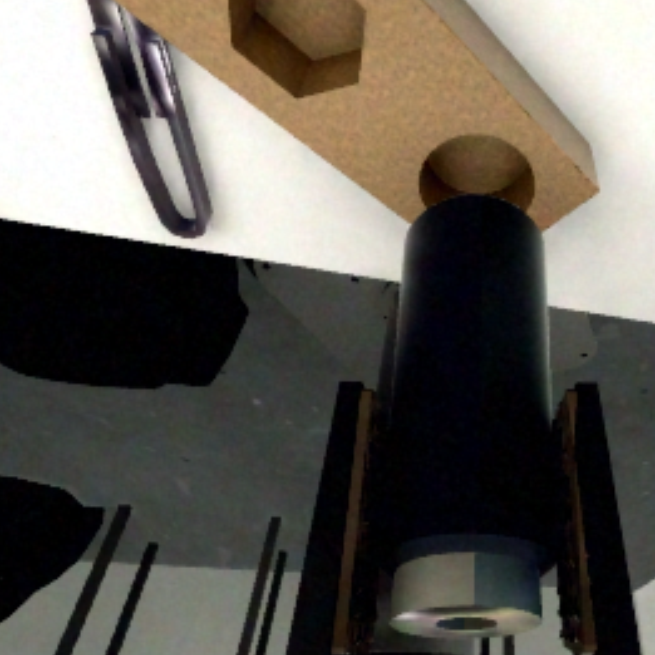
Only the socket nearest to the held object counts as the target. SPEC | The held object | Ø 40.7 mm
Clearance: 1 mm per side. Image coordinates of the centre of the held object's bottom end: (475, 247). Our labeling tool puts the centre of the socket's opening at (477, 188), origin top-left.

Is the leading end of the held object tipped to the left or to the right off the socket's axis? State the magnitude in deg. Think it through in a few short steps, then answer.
Leading end at (475, 247)
50 mm back along its center line: (473, 389)
If it were straight, that would be at (472, 388)
The difference has a component of 1.6 px to the right
At about 4.22 px/mm, that's 1.6 / 4.22 = 0.4 mm
Its tail end leans asin(0.4 / 50) = 0° that way
So: 0°

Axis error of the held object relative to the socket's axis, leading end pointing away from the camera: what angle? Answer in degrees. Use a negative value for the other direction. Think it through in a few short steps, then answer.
If it were straight, the held object would be seen about 41° from end-on
It's seen about 41° from end-on
Its tail end leans 41 - 41 = 0°
So: 0

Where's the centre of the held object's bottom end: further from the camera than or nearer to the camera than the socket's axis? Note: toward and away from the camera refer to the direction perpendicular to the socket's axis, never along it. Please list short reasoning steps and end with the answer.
Leading end at (475, 247), socket at (477, 188)
Gap along the axis ≈ 49.0 mm
Pushed straight in, it lands at (477, 154)
Its miss has a component of 34.0 px nearer to the camera
Scale that way ≈ 2.46 px/mm
Offset = 34.0 / 2.46 = 13.8 mm
So: nearer
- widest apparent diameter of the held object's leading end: 134 px
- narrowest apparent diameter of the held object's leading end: 103 px
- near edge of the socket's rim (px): (478, 133)
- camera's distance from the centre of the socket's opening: 21.0 cm
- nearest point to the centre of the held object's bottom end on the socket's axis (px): (475, 282)
